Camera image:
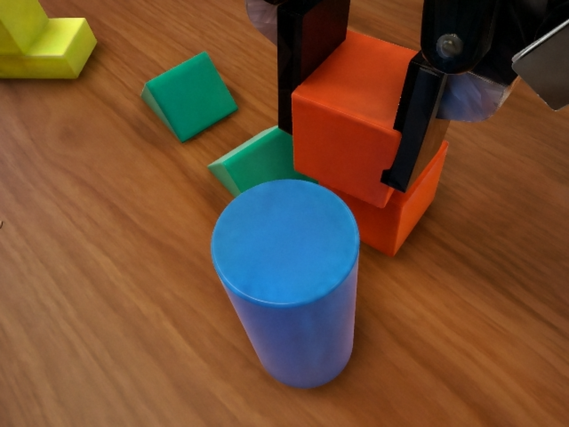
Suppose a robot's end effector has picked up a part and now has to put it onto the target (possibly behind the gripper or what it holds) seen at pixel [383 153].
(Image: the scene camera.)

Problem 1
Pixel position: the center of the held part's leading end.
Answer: (359, 155)
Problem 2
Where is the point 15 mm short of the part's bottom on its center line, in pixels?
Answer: (364, 119)
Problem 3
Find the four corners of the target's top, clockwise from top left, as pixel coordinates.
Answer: (367, 106), (450, 141), (402, 208), (315, 165)
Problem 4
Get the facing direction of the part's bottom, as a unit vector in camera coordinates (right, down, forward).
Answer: [0.04, 0.55, 0.84]
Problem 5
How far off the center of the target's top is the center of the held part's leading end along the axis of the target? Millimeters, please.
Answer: 2.3 mm
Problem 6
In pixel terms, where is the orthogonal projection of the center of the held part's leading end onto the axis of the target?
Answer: (383, 147)
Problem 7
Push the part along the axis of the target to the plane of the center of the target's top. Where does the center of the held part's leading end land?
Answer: (359, 160)
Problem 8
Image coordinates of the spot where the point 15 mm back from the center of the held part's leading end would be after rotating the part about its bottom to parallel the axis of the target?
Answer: (361, 118)
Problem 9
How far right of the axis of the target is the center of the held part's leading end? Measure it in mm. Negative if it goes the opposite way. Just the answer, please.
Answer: -7.1
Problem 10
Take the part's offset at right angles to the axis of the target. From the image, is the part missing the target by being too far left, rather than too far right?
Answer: Yes
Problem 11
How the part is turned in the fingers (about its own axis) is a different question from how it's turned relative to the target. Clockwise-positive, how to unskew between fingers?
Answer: +5°
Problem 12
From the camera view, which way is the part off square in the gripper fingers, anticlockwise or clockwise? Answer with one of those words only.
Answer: anticlockwise
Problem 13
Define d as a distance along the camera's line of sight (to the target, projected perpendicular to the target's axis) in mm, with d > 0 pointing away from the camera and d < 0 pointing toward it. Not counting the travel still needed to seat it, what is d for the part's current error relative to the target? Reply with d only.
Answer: -3.4
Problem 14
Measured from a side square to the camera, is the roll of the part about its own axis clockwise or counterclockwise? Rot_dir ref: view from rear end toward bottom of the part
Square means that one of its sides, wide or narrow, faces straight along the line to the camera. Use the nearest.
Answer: clockwise
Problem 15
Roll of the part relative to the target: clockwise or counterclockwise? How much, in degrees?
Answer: 6° counterclockwise
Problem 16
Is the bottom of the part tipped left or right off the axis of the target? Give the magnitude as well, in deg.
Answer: 4° left
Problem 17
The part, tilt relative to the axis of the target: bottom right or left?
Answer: left
